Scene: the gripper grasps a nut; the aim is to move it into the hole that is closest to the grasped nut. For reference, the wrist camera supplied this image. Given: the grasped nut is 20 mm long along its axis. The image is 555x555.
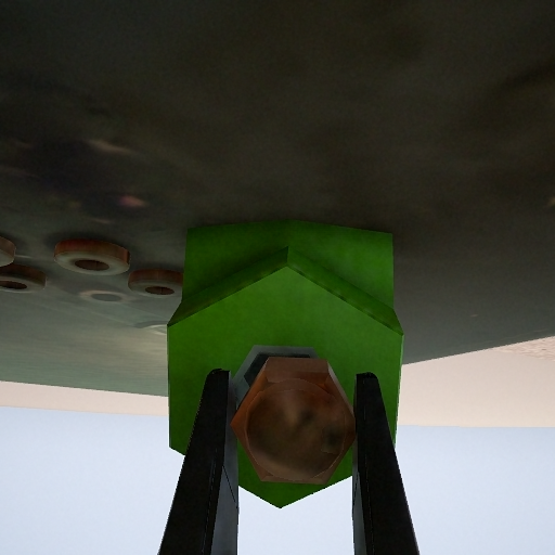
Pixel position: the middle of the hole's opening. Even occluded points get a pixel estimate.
(282, 393)

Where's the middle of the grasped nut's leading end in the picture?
(296, 405)

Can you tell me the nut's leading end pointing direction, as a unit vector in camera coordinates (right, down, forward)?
[0.04, -0.04, 1.00]

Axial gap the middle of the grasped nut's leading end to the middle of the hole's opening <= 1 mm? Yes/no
No

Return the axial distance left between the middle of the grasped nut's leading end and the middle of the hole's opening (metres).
0.0289

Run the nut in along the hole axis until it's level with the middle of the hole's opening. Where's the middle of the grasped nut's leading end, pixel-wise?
(298, 344)

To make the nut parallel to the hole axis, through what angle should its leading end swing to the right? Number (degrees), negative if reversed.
-1

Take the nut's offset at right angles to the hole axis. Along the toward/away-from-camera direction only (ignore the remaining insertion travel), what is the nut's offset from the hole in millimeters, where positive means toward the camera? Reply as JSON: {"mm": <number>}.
{"mm": 11.6}

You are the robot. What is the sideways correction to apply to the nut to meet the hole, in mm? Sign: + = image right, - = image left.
-2.7 mm

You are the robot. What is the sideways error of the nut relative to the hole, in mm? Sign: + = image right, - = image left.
+2.7 mm

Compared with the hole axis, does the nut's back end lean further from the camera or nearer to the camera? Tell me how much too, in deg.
13 degrees nearer

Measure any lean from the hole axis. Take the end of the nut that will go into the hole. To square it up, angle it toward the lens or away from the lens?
Toward the lens
